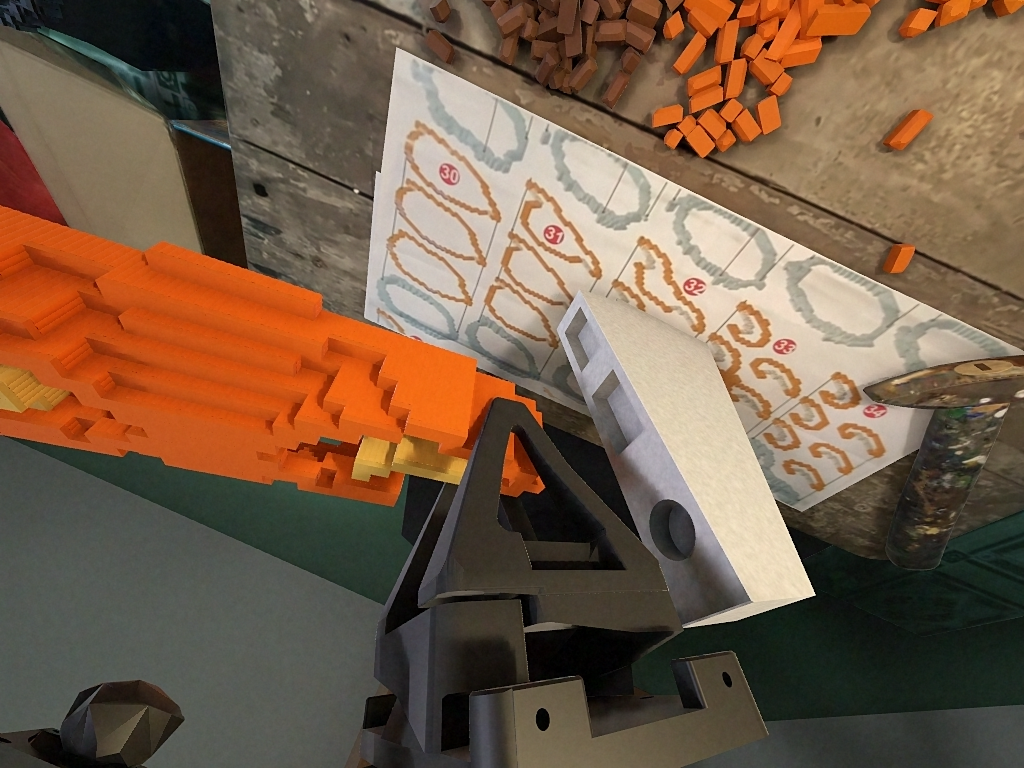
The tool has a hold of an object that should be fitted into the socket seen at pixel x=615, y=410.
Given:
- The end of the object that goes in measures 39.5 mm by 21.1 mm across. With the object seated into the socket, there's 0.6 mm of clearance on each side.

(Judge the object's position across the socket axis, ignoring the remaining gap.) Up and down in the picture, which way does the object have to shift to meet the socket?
Up
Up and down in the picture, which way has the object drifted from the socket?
Down
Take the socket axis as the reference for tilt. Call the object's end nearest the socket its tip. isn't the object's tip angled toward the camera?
yes
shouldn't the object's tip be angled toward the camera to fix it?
no
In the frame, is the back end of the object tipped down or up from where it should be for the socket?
up
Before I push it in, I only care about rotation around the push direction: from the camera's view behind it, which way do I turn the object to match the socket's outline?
Counterclockwise
